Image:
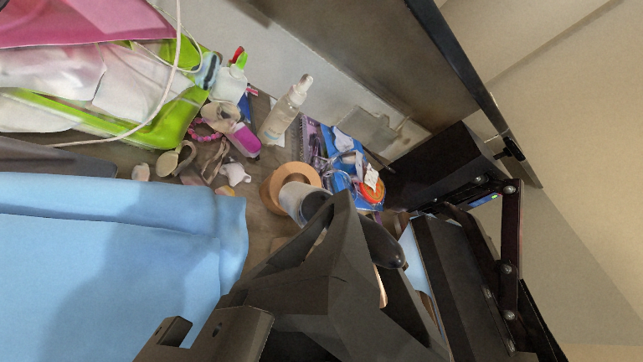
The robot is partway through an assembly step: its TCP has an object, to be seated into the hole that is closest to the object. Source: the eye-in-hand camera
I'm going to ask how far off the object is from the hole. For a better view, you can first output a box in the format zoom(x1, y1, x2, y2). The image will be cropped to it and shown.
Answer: zoom(260, 160, 360, 260)
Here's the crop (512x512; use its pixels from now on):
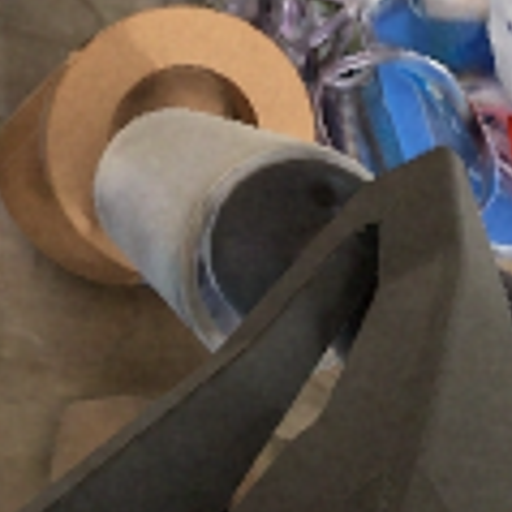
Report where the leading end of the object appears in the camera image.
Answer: x=173, y=186
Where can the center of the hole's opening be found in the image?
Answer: x=186, y=142
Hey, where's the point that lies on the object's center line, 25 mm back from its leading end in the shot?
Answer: x=197, y=203
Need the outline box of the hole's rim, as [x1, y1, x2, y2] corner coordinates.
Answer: [108, 64, 260, 219]
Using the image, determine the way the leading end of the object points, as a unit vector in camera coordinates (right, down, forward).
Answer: [-0.35, -0.09, 0.93]
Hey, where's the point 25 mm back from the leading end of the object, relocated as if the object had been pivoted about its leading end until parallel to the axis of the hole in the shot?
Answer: x=191, y=197
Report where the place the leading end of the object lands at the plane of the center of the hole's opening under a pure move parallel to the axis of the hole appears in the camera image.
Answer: x=165, y=182
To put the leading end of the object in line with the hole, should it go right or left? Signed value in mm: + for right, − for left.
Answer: 5.6
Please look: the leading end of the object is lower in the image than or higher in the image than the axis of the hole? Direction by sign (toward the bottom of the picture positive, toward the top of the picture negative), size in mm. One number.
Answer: 10.8
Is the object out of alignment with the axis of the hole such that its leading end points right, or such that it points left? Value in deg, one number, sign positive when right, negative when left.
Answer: -3
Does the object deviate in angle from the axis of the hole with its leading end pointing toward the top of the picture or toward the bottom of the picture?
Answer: up
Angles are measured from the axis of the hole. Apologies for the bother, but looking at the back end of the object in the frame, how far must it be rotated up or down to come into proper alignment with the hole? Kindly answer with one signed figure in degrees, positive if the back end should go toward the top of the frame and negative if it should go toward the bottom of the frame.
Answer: +4°
